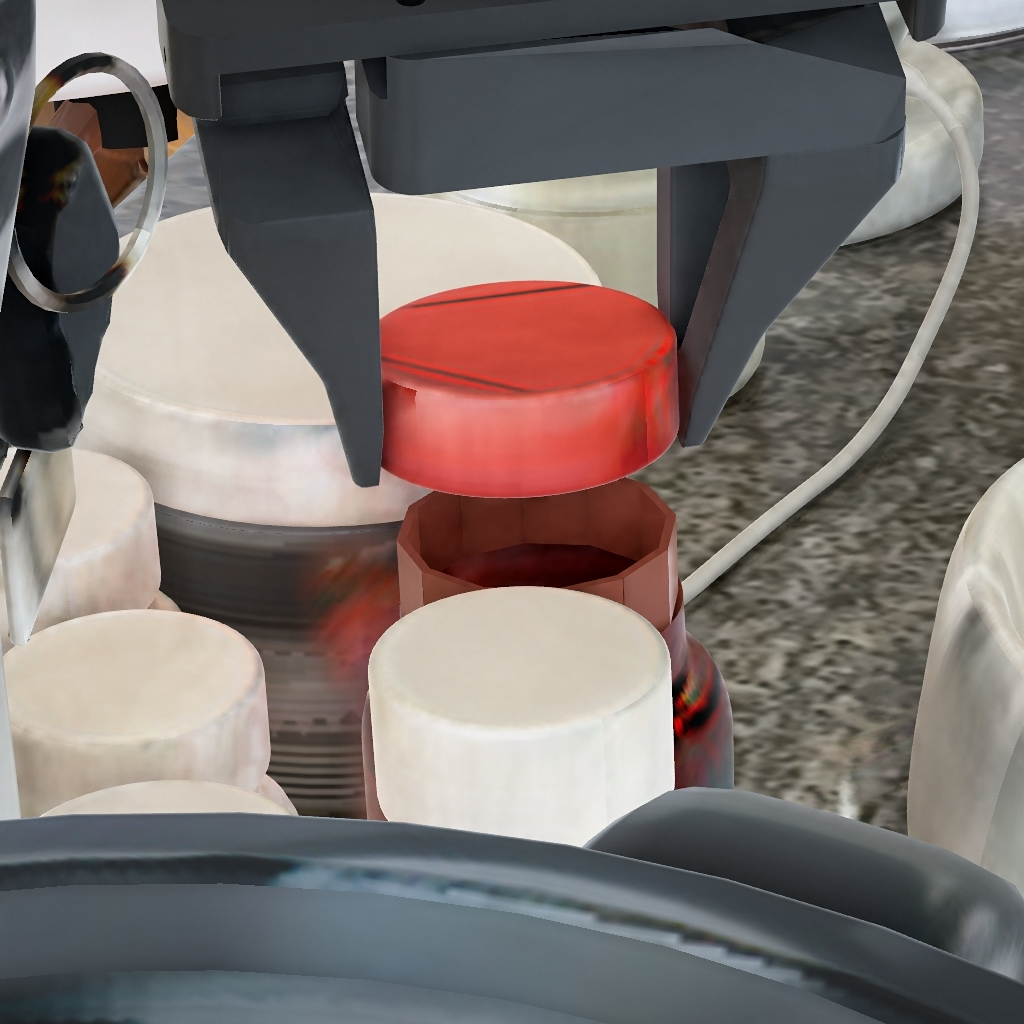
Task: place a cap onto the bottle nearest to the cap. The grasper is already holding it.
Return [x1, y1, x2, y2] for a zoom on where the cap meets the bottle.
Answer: [360, 210, 830, 680]
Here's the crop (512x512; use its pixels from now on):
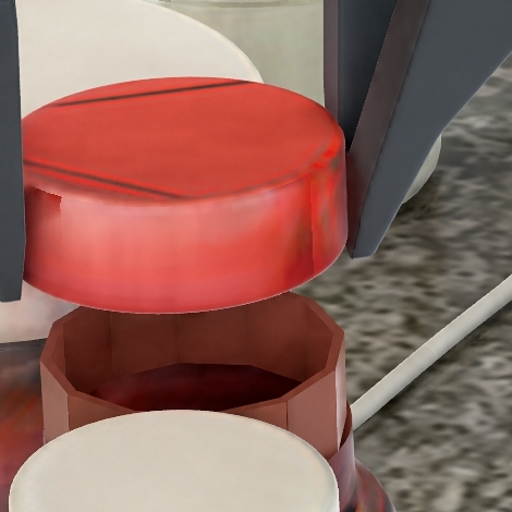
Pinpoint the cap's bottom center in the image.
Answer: (176, 246)
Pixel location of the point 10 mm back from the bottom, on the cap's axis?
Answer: (172, 178)
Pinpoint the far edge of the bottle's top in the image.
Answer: (189, 276)
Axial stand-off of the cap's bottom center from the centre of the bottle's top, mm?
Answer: 9.3 mm
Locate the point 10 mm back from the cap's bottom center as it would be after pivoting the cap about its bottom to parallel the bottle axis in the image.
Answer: (173, 180)
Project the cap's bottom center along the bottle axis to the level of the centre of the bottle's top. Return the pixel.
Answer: (179, 307)
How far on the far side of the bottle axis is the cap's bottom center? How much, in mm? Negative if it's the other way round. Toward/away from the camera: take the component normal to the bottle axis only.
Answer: 11.4
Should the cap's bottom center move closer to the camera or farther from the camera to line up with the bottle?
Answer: closer
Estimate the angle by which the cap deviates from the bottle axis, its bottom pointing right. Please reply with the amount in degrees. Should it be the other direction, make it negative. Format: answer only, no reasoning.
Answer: 0.6
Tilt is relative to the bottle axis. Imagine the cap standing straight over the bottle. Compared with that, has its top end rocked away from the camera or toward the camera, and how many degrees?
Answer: Away from the camera, 3.4 degrees.
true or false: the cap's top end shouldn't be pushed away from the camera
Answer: true
